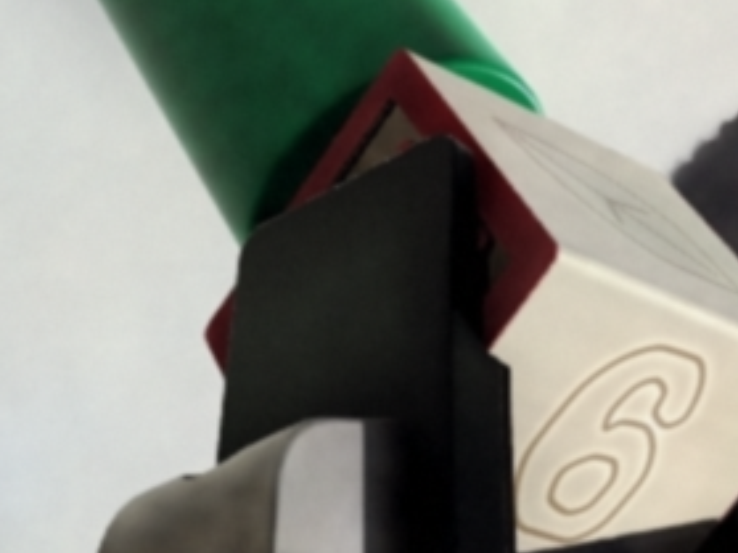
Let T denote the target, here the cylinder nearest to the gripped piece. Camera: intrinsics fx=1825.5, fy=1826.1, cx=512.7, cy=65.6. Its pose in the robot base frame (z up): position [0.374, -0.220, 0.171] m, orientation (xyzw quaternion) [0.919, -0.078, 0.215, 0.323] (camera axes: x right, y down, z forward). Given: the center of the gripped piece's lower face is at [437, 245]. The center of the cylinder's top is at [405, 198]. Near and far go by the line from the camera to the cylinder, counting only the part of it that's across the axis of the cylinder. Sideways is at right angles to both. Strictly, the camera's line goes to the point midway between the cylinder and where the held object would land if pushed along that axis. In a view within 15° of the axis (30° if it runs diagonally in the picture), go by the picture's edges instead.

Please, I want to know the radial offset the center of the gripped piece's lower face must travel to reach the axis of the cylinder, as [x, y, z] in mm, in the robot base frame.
[-0.3, 0.5, 0.0]
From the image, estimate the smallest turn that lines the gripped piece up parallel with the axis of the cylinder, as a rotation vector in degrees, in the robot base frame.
[7, 2, 0]
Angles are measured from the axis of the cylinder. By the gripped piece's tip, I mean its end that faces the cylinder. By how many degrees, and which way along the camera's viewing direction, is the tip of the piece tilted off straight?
7° away from the camera
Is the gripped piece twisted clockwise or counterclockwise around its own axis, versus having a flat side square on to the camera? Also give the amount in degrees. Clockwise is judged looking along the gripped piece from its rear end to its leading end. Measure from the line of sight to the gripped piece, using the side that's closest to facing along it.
27° counterclockwise
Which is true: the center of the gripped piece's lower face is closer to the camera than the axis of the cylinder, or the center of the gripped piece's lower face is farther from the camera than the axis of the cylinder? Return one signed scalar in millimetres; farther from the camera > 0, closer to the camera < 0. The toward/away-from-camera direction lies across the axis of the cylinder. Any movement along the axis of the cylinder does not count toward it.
1
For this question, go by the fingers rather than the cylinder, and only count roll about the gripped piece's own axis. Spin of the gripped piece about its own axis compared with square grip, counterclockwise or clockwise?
Counterclockwise
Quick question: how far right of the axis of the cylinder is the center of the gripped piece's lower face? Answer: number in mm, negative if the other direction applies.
0
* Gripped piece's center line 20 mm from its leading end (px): [533, 387]
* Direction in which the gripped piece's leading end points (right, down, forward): [-0.40, -0.47, 0.78]
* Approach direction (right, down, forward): [-0.45, -0.56, 0.70]
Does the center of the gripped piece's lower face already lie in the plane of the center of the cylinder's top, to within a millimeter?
No
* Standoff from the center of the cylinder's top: 6 mm
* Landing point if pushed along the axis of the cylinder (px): [408, 201]
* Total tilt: 7°
